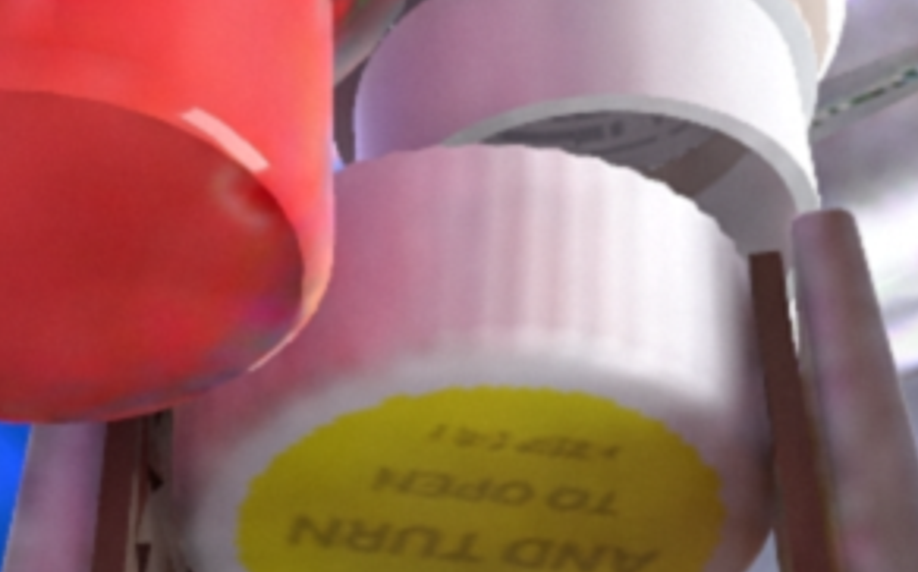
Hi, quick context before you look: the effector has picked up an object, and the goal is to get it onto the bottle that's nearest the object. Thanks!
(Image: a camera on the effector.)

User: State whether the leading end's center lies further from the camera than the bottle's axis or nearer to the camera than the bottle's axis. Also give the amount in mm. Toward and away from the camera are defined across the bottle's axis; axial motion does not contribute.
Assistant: nearer, 2.1 mm

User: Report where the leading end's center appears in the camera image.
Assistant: [469, 340]

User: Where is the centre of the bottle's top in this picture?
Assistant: [592, 253]

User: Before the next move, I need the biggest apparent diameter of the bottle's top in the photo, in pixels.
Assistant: 460 px

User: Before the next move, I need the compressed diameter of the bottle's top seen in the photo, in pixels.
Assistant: 291 px

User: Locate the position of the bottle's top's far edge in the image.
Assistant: [602, 391]

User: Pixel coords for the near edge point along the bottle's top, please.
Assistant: [582, 94]

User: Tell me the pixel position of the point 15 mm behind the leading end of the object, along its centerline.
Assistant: [481, 533]

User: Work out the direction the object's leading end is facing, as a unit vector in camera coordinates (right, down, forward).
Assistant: [-0.07, -0.79, 0.62]

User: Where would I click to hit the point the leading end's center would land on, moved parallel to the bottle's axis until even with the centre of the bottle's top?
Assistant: [462, 246]
